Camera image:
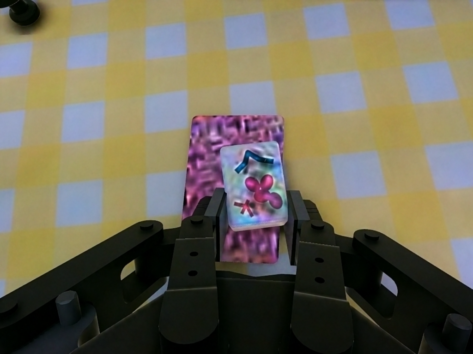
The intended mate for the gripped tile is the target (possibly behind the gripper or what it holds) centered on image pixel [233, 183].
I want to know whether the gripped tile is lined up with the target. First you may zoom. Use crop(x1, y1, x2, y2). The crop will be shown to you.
crop(80, 50, 360, 330)
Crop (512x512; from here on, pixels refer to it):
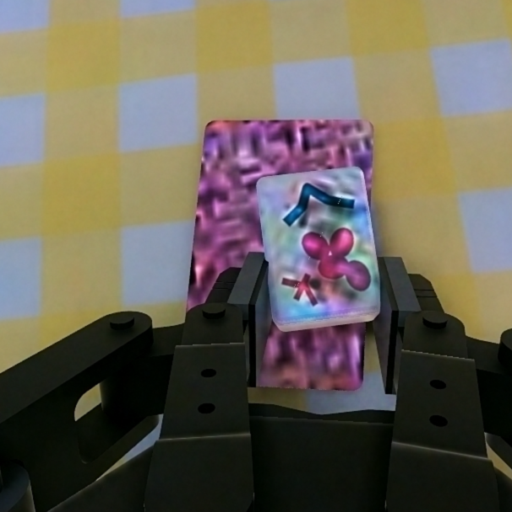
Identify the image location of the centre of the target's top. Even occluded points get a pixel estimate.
(281, 244)
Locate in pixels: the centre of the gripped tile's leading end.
(317, 258)
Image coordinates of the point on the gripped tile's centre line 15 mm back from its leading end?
(317, 246)
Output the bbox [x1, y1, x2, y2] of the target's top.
[177, 116, 374, 394]
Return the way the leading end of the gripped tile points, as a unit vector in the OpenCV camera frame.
[0.06, 0.27, 0.96]
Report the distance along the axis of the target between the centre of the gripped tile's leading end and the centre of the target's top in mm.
Unclear from nearly end-on: roughly 0 to 16 mm. A look from the side would help.
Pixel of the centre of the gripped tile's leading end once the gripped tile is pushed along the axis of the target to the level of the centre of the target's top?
(317, 260)
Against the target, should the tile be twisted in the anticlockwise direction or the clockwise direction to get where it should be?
clockwise
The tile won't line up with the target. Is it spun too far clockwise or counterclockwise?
It's spun 9° too far counterclockwise.
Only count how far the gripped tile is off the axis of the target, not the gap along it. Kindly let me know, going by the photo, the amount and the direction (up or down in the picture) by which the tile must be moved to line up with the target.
Up, 5.6 mm
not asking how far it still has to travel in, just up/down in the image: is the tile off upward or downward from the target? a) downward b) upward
a
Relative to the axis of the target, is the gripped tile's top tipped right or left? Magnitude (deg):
0°
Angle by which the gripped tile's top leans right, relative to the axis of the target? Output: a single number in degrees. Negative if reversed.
0
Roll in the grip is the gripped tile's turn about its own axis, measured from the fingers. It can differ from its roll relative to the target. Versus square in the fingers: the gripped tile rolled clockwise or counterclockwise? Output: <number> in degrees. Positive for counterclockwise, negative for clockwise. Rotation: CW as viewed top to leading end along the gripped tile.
9
